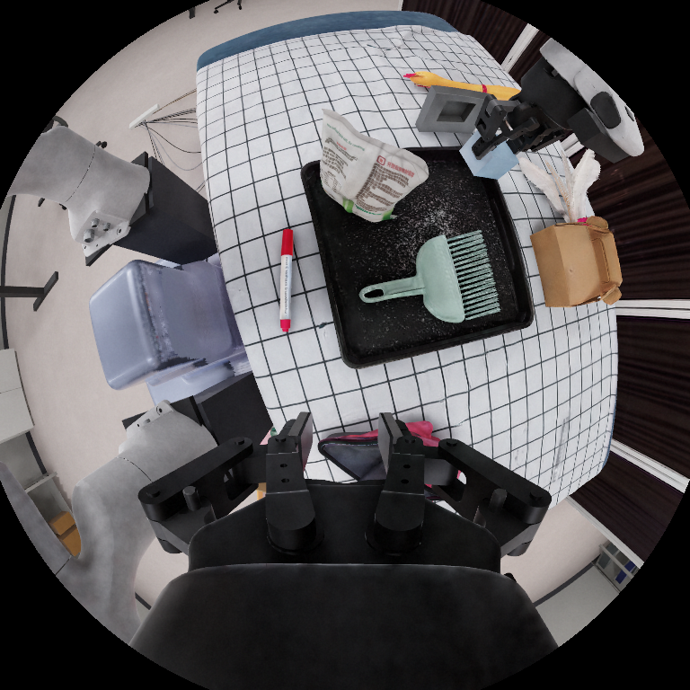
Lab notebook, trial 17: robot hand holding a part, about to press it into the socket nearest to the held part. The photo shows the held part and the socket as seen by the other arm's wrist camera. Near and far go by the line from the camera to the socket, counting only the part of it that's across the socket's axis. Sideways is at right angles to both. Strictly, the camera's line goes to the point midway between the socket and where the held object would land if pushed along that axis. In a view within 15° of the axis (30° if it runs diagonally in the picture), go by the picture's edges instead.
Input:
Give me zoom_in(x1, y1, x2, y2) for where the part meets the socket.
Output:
zoom_in(420, 50, 540, 170)
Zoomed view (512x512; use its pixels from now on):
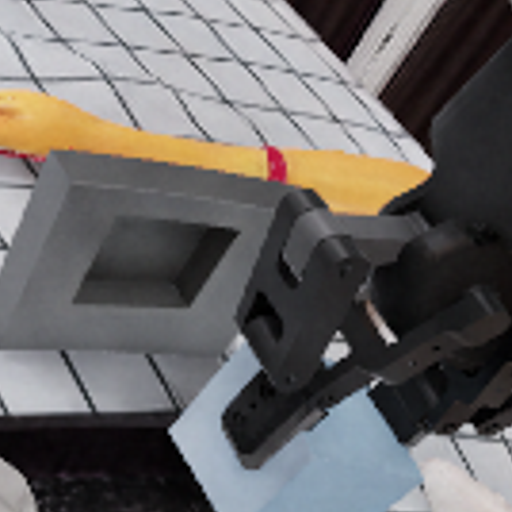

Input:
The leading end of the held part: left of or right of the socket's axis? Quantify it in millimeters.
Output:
Right, 12 mm

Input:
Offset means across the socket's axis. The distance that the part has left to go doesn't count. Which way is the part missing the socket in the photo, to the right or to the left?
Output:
It's missing it to the right.

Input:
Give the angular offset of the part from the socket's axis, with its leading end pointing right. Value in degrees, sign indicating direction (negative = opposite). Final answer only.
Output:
-3

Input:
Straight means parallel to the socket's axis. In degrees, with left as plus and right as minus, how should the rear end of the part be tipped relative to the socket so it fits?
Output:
+3°

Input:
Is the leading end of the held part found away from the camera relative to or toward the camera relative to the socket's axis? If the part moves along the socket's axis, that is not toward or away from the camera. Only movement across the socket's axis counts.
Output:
Toward

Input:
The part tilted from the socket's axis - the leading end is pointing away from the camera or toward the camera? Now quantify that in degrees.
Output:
Away, 2°

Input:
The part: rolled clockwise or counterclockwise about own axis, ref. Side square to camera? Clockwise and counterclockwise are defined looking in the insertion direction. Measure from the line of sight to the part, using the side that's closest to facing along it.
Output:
Counterclockwise

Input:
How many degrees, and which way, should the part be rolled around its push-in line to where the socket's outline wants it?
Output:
8° counterclockwise.

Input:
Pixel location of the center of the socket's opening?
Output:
(154, 266)

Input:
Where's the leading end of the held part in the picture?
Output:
(263, 396)

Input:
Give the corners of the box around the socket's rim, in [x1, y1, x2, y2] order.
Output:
[70, 213, 241, 313]

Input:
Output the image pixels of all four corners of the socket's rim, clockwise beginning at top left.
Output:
(117, 213), (241, 230), (185, 313), (70, 305)

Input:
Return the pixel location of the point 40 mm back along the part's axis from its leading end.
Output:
(316, 491)

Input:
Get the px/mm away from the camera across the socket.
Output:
1.6

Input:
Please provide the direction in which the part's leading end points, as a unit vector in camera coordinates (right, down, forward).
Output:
[-0.25, -0.97, -0.03]

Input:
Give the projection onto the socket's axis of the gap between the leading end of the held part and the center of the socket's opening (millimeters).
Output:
74 mm

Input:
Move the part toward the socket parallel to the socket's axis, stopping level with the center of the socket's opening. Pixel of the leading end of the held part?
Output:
(174, 242)
